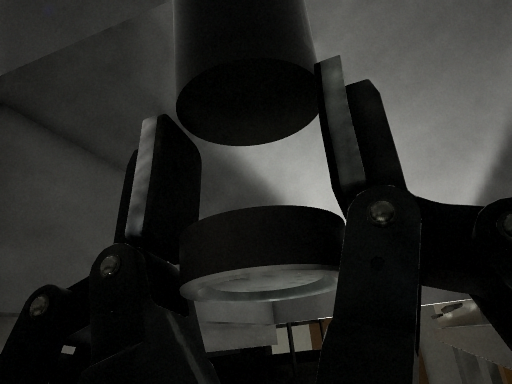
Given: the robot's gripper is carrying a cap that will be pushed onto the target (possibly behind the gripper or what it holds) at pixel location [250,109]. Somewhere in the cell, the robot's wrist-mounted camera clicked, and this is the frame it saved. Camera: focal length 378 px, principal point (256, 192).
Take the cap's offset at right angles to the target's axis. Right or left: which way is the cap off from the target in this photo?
It's off to the left.
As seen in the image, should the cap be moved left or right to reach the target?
Right
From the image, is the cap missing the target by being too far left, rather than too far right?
Yes
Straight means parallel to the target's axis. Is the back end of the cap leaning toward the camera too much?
Yes
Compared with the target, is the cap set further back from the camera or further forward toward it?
Further back
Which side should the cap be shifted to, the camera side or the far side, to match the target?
The camera side, 3.3 mm.
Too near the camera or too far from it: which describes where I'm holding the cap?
Too far from it.
